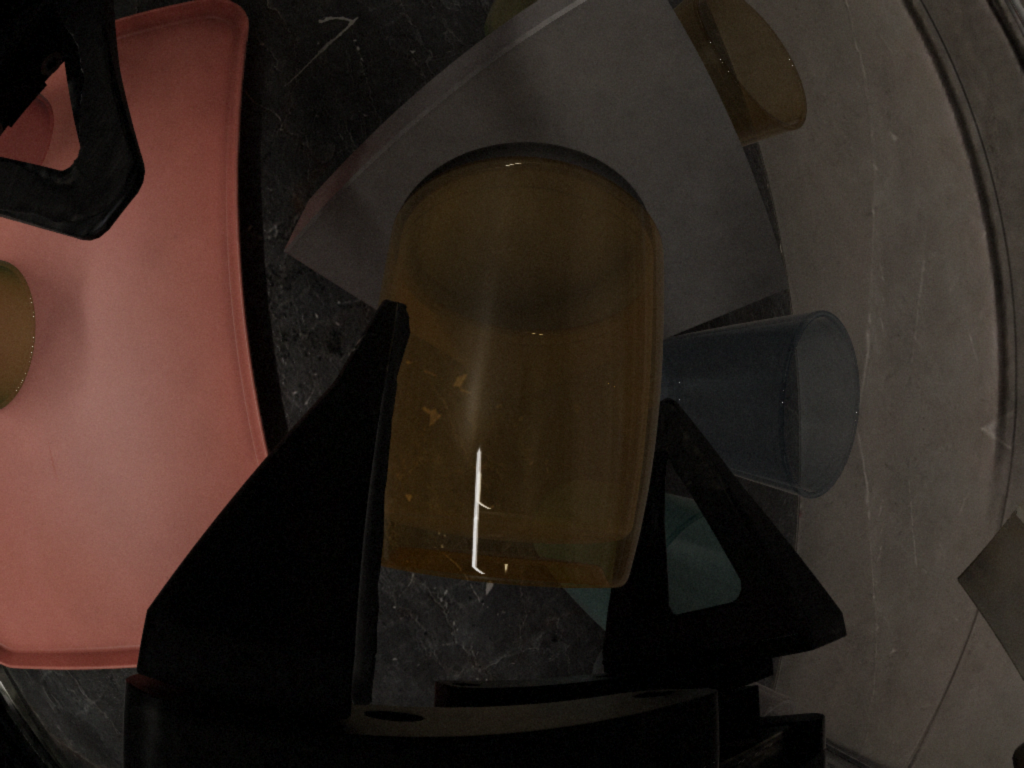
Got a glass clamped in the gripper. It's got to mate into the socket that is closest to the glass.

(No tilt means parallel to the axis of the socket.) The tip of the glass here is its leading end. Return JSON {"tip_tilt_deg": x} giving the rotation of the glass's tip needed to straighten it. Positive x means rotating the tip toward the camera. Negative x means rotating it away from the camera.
{"tip_tilt_deg": -7}

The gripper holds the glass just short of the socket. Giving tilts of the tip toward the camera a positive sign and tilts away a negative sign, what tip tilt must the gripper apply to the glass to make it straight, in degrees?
-7°

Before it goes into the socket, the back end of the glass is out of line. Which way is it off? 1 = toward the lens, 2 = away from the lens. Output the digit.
2

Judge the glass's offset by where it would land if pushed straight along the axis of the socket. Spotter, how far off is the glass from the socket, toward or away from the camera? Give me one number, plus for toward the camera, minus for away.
+3.8 mm

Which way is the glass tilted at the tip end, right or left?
Right

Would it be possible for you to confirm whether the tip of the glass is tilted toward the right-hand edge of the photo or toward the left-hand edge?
It is tilted toward the right-hand edge.

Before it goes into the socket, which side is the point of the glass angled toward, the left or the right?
It's angled toward the right.

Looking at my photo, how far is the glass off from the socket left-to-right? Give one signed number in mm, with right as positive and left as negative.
+0.7 mm

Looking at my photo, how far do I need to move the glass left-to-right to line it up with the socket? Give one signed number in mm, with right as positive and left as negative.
-0.7 mm
